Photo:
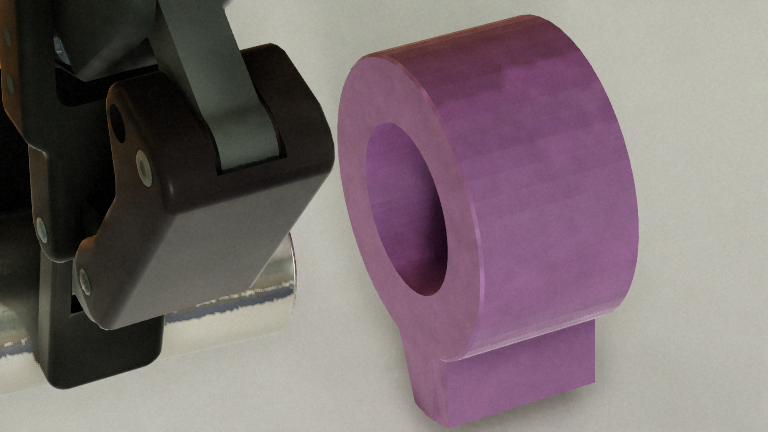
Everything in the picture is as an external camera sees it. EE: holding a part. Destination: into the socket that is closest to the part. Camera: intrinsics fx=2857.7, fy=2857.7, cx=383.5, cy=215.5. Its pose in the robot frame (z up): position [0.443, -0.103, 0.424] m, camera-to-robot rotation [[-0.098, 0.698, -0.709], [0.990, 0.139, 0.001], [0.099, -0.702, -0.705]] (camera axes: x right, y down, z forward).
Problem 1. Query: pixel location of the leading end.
(259, 248)

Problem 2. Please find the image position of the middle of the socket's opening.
(405, 209)

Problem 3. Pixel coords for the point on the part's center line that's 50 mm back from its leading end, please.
(7, 302)

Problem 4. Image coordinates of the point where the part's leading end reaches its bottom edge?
(278, 333)

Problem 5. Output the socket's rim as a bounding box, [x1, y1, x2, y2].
[365, 121, 447, 295]

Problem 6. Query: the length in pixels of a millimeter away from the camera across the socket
2.0

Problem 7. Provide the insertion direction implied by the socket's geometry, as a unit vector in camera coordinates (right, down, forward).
[0.89, -0.25, 0.38]

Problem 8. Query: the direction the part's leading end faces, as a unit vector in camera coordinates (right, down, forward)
[0.88, -0.19, 0.44]

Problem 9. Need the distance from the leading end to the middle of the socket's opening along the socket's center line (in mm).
31 mm

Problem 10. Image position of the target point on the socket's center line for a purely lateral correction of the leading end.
(259, 250)

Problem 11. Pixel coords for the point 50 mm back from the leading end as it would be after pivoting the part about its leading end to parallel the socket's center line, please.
(6, 319)

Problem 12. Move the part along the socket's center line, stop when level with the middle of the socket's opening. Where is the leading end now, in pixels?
(406, 207)

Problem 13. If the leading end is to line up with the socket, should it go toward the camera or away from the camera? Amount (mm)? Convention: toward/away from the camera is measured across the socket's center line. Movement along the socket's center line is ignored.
away, 1 mm

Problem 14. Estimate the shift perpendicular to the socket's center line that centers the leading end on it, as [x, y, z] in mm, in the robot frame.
[-0.2, -0.1, -0.6]

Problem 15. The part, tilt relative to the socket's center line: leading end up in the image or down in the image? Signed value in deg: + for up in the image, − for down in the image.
-3

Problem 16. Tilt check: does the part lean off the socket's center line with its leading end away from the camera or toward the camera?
away

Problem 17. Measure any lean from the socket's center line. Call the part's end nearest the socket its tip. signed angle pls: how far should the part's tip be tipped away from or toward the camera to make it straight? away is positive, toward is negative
-4°

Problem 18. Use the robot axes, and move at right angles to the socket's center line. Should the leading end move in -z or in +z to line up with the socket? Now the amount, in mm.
-z, 1 mm

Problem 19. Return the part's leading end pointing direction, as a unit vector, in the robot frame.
[-0.53, 0.85, -0.09]

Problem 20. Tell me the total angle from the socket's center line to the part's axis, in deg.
5 degrees
